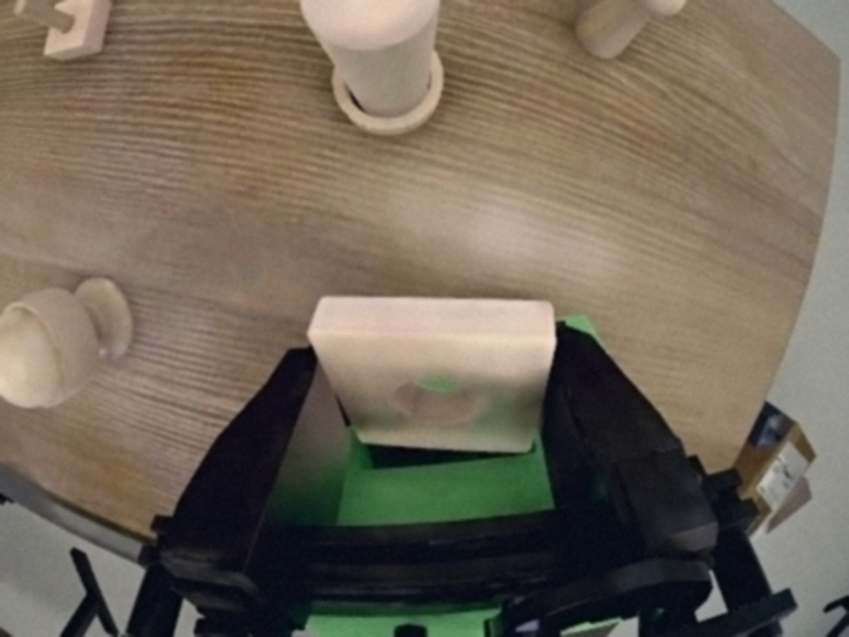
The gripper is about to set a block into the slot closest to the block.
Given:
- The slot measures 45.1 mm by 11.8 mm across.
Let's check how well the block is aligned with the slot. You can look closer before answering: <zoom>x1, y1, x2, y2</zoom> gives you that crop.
<zoom>300, 180, 620, 500</zoom>
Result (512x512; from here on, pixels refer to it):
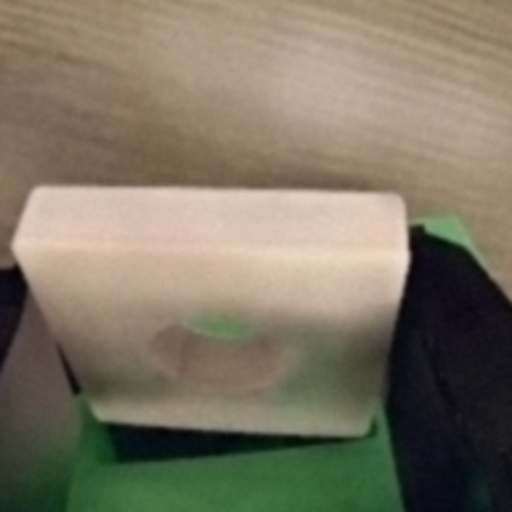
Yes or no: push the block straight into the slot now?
No. Tilt the block's back end 16° away from the viewer, pivoting on its leading end. Twist it 10° anticlockwise, as seen from its back end. Then slide it straight in.
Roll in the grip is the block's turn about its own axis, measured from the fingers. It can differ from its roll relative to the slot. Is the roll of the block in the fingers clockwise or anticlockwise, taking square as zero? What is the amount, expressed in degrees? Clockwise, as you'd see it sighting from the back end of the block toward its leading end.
clockwise, 10°
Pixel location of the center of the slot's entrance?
(234, 425)
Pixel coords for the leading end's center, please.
(231, 405)
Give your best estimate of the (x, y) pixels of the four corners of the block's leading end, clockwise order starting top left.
(106, 370), (368, 383), (368, 439), (94, 423)
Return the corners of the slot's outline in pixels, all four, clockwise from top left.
(99, 410), (364, 383), (379, 436), (93, 465)
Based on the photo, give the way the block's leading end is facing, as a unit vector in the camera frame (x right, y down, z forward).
[0.11, 0.66, 0.74]
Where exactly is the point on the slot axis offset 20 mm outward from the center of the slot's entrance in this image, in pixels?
(222, 334)
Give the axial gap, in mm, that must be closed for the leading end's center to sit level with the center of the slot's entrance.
4 mm
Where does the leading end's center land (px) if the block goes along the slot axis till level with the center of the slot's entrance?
(234, 424)
